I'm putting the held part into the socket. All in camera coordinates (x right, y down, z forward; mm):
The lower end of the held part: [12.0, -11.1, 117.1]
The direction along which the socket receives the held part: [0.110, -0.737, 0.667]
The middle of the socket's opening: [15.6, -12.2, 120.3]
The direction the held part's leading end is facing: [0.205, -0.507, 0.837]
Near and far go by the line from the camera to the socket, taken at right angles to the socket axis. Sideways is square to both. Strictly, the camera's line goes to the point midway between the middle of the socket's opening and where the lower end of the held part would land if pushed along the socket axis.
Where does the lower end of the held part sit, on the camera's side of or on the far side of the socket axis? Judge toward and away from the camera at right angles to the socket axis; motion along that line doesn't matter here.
Camera's side
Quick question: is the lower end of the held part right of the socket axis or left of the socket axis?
Left
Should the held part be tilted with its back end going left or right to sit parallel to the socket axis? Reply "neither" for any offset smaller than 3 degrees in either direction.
Right
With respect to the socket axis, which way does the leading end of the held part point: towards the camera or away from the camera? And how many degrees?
17 degrees away
